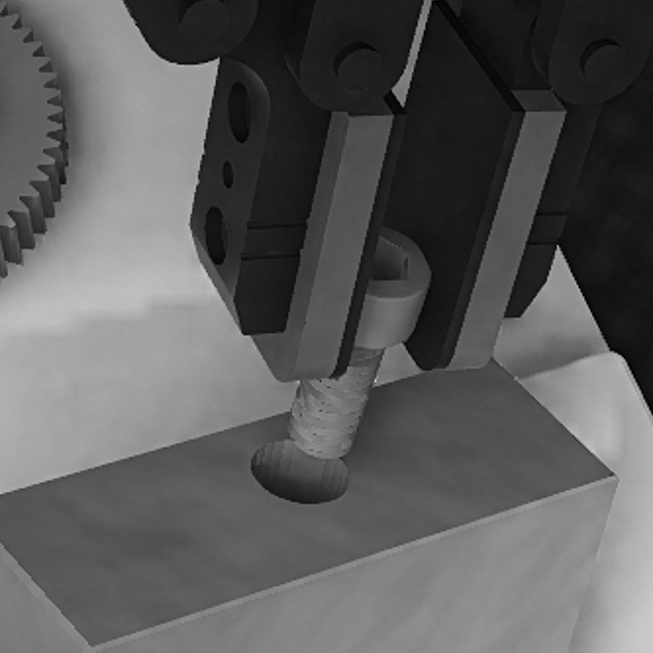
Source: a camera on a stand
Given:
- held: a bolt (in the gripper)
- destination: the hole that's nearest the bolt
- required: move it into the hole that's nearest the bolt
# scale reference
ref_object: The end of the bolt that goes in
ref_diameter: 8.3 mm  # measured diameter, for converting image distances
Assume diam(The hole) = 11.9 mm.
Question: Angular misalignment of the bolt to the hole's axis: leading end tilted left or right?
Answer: left

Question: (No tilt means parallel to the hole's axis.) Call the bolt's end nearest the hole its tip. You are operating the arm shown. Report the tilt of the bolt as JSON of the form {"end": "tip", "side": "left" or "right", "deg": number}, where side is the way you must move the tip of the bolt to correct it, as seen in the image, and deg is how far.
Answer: {"end": "tip", "side": "right", "deg": 4}

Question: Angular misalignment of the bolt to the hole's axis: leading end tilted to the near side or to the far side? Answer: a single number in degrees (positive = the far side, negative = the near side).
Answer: 6

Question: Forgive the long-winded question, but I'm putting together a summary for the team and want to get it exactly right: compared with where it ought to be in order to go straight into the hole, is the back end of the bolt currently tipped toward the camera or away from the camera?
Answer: Toward

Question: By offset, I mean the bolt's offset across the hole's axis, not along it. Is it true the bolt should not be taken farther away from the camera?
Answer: Yes

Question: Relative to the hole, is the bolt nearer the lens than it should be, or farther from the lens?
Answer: Farther

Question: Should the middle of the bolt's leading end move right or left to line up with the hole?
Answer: left

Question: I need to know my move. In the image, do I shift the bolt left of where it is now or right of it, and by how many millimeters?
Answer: Left of it, 1 mm
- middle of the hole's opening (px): [300, 471]
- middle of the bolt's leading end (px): [319, 434]
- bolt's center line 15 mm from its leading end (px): [349, 343]
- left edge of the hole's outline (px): [251, 460]
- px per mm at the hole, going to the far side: 5.1
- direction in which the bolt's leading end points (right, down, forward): [-0.31, 0.63, 0.71]
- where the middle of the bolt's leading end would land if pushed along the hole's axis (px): [314, 456]
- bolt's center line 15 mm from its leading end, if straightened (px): [341, 333]
